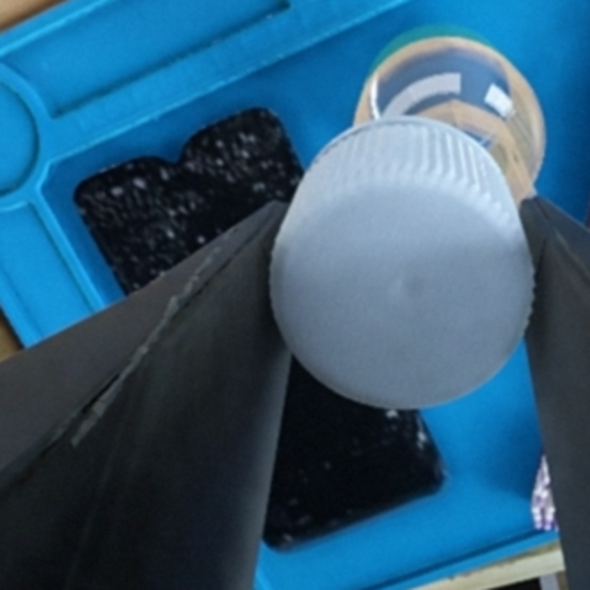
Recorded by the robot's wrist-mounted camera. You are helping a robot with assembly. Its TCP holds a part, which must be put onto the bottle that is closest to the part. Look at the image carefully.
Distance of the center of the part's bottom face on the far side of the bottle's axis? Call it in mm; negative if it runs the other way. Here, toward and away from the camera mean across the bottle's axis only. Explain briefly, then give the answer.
Leading end at (403, 220), bottle at (460, 194)
Gap along the axis ≈ 22.9 mm
Pushed straight on, it lands at (404, 174)
Its miss has a component of 25.1 px nearer to the camera
Scale that way ≈ 5.39 px/mm
Offset = 25.1 / 5.39 = 4.7 mm
Final answer: -4.7
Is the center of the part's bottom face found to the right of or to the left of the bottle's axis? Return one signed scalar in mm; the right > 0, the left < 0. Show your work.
Leading end at (403, 220), bottle at (460, 194)
Gap along the axis ≈ 22.9 mm
Pushed straight on, it lands at (404, 174)
Its miss has a component of 53.6 px to the left
Scale that way ≈ 5.65 px/mm
Offset = 53.6 / 5.65 = 9.5 mm
Final answer: -9.5
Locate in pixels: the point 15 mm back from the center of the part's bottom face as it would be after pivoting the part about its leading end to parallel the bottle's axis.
(403, 262)
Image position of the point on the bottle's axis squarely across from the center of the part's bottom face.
(471, 244)
